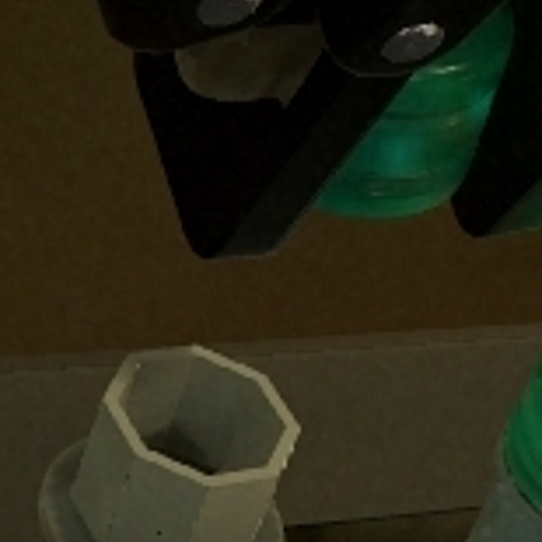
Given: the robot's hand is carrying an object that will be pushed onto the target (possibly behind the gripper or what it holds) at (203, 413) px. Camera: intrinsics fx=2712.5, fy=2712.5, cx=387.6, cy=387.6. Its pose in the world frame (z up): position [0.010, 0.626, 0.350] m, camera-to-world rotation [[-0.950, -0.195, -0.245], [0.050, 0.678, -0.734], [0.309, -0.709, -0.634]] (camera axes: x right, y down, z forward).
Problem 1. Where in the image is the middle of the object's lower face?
[336, 131]

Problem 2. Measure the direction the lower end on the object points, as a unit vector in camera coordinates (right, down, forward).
[-0.28, 0.70, 0.65]

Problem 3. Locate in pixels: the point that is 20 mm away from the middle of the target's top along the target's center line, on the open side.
[259, 265]

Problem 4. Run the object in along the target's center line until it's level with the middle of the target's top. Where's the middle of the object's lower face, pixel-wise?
[232, 400]

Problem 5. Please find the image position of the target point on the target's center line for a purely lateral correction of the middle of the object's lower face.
[305, 142]

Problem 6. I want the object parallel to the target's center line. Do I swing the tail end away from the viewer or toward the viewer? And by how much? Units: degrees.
1 deg away

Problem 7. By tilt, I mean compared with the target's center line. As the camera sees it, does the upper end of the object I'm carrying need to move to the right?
Yes

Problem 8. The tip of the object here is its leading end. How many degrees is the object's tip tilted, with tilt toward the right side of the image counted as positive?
2°

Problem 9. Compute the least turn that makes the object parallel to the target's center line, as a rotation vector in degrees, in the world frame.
[1, -2, 0]

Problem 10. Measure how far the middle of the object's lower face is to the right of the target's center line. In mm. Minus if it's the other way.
2

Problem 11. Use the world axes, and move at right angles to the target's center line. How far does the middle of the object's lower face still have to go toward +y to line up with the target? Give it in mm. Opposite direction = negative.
3

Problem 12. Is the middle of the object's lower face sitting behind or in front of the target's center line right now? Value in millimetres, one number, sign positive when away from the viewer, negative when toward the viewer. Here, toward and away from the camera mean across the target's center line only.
3

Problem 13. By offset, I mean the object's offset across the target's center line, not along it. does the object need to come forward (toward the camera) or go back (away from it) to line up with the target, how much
forward, 3 mm

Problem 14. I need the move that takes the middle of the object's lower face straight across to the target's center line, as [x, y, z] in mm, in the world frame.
[3.0, 2.7, 0.0]
